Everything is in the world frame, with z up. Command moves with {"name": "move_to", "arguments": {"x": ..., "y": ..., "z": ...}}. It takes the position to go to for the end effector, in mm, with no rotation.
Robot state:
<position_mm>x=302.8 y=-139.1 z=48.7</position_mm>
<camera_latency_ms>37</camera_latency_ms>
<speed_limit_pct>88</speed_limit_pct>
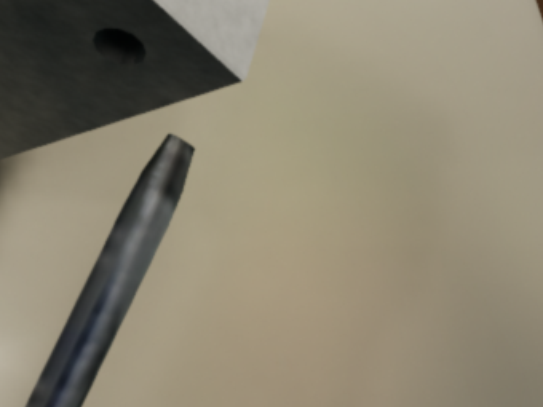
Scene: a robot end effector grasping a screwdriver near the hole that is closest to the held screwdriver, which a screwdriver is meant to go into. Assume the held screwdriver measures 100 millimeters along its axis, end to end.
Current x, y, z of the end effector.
x=302.8 y=-139.1 z=48.7
